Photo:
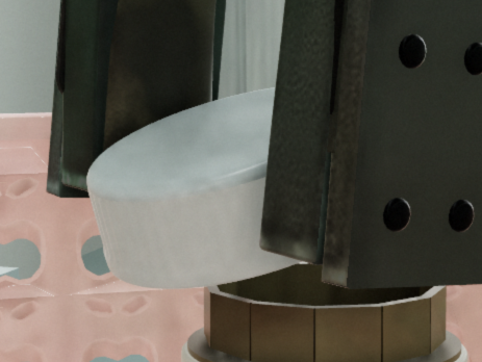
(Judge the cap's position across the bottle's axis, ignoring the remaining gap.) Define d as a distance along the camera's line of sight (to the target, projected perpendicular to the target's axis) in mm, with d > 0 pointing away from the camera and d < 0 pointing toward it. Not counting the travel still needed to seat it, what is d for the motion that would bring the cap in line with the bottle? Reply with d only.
7.5
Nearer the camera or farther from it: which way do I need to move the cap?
Farther from it.
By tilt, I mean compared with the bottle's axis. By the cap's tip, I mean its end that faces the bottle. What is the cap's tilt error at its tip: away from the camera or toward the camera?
The tip is off by 12° away from the camera.
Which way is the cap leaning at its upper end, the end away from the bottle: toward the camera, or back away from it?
Toward the camera
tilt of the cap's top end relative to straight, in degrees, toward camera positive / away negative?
+12°
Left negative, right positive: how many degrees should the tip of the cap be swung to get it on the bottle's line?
-15°
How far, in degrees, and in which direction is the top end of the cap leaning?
15° to the left
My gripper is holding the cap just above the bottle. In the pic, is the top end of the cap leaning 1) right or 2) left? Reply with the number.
2
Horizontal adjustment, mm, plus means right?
9.9 mm
